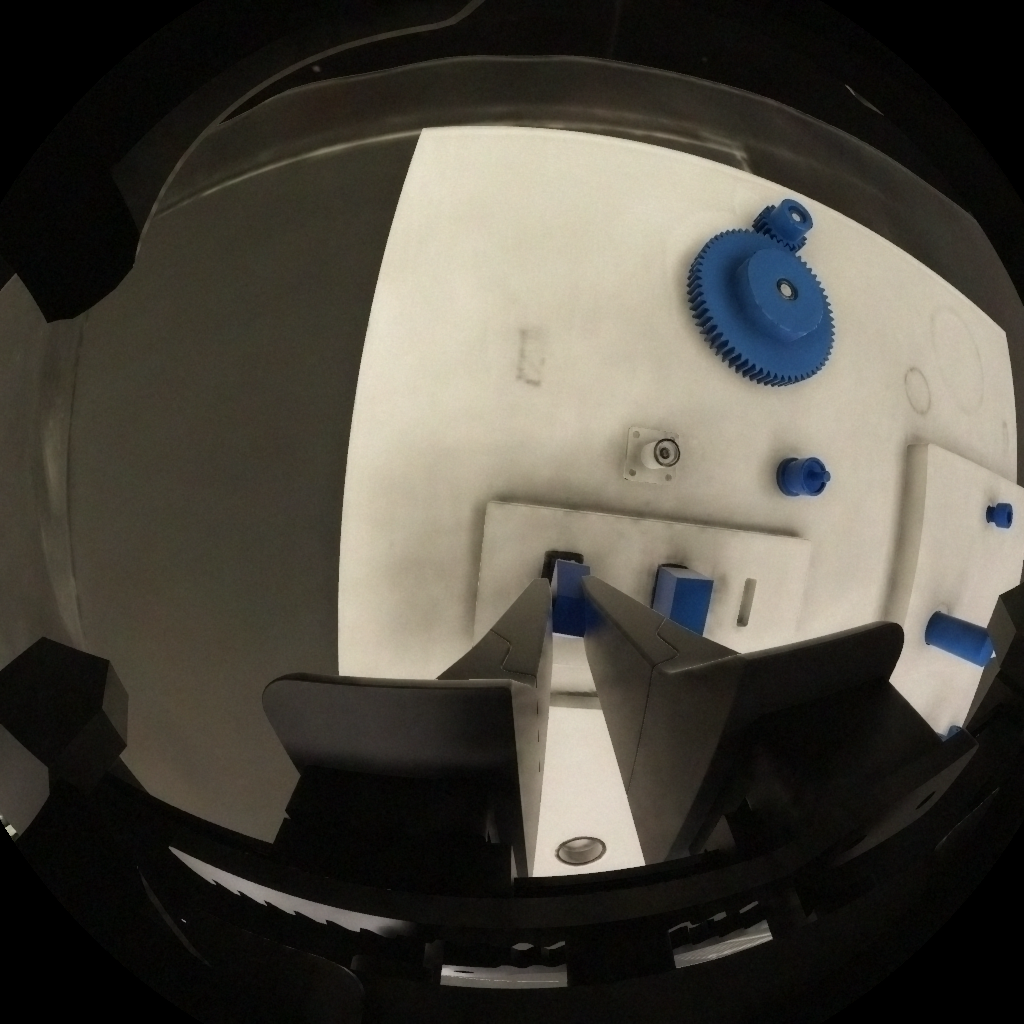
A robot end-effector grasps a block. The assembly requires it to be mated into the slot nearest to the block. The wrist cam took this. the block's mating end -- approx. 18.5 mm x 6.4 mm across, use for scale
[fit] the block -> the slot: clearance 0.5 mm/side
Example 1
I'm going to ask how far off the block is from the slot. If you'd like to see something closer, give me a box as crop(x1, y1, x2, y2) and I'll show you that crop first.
crop(510, 520, 620, 630)
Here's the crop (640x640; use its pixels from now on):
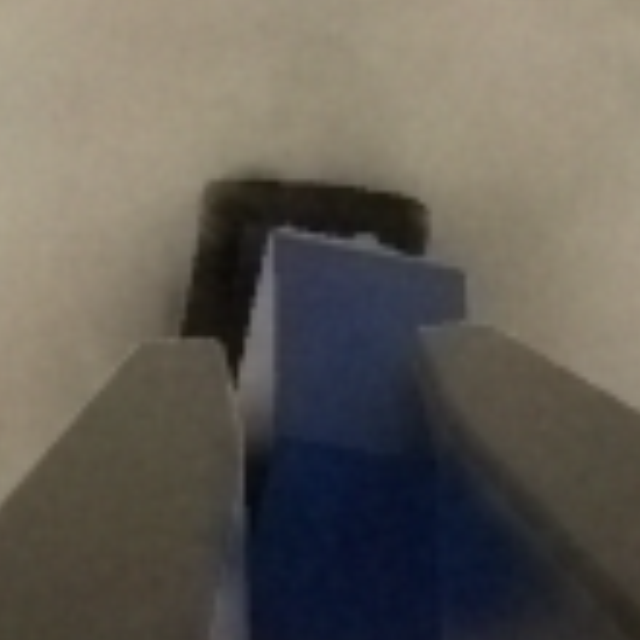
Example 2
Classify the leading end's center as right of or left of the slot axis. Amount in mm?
0.6 mm right
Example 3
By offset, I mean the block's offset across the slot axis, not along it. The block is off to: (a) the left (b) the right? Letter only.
b
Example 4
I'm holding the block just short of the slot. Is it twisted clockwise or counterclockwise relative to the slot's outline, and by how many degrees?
Clockwise, 5 degrees.
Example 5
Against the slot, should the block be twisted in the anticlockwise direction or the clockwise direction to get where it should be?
anticlockwise
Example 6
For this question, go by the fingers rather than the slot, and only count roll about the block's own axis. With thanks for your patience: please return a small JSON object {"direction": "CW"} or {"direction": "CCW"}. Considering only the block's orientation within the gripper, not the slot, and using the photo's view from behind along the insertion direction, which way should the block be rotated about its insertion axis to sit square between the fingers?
{"direction": "CCW"}
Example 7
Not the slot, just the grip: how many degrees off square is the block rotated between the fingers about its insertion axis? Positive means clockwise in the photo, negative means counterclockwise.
14°
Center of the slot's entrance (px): [288, 407]
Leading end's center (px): [300, 407]
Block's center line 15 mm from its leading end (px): [328, 486]
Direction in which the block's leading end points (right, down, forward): [0.03, -0.06, 1.00]
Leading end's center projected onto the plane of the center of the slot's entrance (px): [300, 405]
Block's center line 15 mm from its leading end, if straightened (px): [327, 487]
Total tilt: 0°
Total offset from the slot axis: 0.6 mm
